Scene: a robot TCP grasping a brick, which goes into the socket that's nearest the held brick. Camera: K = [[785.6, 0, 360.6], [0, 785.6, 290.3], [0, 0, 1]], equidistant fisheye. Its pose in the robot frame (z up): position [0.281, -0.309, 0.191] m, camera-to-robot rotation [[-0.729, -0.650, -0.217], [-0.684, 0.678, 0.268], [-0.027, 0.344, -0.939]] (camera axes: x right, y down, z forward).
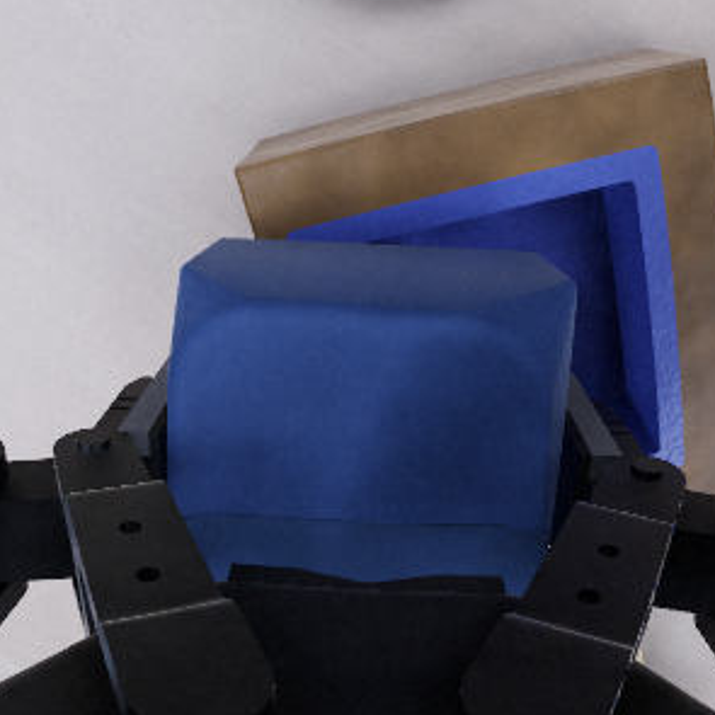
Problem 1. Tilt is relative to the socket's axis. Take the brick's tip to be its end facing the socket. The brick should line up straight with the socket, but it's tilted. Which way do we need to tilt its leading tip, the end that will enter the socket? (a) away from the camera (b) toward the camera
b

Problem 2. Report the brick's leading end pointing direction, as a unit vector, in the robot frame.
[-0.09, 0.12, -0.99]

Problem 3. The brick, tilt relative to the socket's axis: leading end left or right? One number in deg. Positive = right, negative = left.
-2

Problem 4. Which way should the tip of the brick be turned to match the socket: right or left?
Right

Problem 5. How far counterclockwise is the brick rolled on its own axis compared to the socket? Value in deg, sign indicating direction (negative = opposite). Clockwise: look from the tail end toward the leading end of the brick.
-17

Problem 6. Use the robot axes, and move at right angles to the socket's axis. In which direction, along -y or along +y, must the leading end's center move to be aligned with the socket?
-y

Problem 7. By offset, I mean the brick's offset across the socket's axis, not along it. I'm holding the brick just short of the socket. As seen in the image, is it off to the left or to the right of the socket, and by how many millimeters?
To the left, 31 mm

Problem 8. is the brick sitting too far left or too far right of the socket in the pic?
too far left

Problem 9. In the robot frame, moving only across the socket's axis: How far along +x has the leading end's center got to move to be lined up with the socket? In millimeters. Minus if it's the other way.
-18

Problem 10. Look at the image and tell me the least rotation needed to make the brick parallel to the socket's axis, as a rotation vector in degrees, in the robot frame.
[-7, -5, 0]

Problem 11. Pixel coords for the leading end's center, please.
(371, 401)

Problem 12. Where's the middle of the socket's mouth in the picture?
(510, 363)

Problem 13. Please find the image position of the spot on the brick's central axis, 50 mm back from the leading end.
(369, 514)

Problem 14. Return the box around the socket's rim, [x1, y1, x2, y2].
[320, 179, 667, 517]

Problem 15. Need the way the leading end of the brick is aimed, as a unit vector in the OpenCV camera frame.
[0.02, -0.20, 0.98]

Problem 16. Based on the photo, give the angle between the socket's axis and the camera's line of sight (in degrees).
27°

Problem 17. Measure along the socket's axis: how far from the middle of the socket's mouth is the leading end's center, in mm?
8 mm

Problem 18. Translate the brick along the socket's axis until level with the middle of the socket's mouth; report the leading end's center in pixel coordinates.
(371, 384)

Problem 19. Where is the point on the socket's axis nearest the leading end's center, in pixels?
(516, 380)
